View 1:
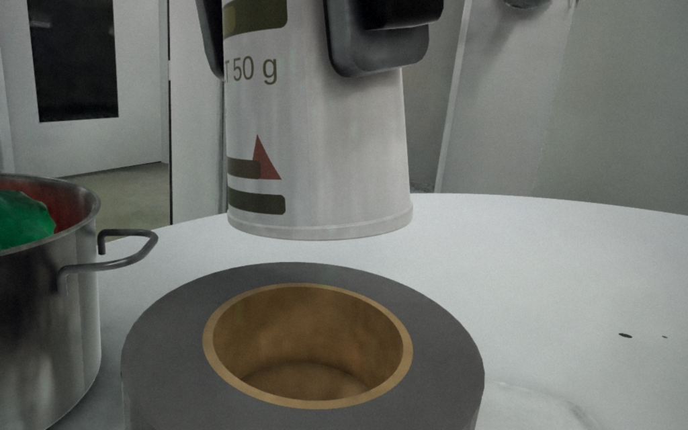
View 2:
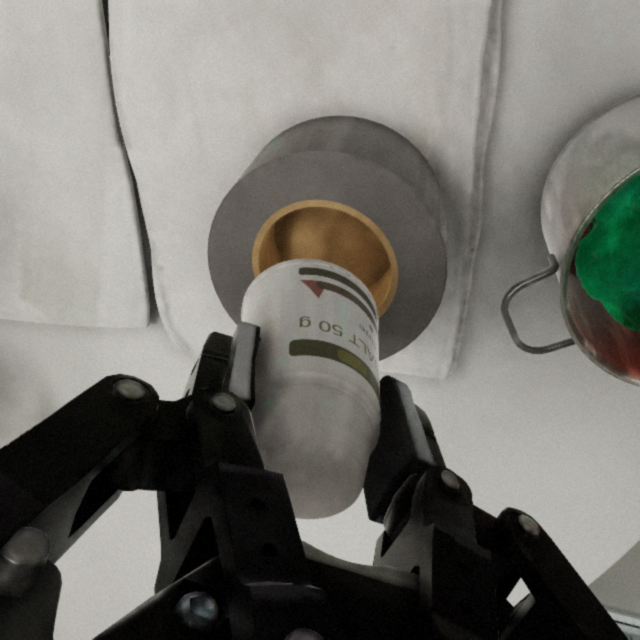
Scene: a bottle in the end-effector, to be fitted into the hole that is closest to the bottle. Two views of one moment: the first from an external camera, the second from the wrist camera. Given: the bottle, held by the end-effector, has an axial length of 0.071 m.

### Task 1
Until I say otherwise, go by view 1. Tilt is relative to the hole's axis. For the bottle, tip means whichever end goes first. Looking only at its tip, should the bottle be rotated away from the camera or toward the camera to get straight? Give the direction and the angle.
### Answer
Away from the camera, 6°
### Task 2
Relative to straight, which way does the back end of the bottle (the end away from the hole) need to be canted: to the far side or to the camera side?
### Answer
Camera side
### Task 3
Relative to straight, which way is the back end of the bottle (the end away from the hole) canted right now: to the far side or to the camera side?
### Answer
Far side
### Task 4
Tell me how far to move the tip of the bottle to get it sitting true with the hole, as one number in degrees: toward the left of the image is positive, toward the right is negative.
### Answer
6°
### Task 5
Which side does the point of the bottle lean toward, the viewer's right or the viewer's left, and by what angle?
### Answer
The viewer's right, 6°
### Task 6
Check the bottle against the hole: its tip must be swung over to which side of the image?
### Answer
Left
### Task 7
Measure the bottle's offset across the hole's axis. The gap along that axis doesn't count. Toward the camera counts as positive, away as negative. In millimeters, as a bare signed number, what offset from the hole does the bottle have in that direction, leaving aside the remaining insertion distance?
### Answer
-1.0
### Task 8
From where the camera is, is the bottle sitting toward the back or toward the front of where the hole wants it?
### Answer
back
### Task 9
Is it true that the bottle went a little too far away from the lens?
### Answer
Yes
